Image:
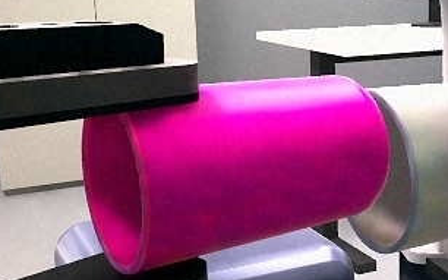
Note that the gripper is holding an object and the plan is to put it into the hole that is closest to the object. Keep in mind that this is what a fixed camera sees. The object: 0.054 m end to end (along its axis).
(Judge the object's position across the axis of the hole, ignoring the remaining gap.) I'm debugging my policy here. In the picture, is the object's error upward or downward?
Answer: Upward
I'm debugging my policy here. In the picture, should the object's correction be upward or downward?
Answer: Downward
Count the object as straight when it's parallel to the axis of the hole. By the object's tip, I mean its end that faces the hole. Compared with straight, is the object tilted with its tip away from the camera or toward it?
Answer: It's tilted with its tip away from the camera.
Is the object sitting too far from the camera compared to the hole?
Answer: No
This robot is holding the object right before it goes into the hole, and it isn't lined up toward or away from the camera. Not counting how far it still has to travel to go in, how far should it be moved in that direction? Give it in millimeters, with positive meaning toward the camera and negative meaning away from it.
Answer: -1.4 mm
